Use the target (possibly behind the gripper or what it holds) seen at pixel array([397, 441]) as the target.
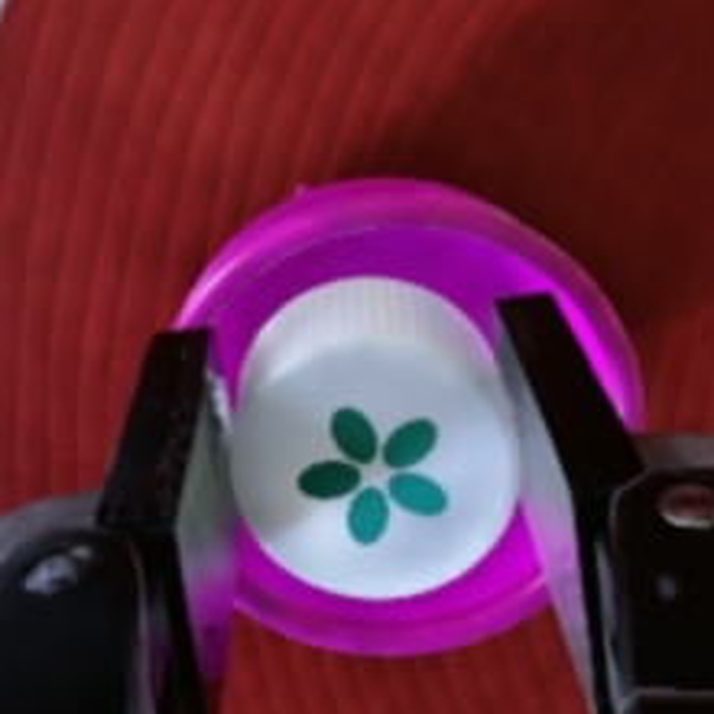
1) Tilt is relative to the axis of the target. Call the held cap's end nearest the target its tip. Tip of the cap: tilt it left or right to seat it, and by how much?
Left by 4°
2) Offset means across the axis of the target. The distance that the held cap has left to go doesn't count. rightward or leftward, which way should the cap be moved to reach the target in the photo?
rightward
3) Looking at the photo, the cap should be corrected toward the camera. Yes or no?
No
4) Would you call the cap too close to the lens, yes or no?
Yes
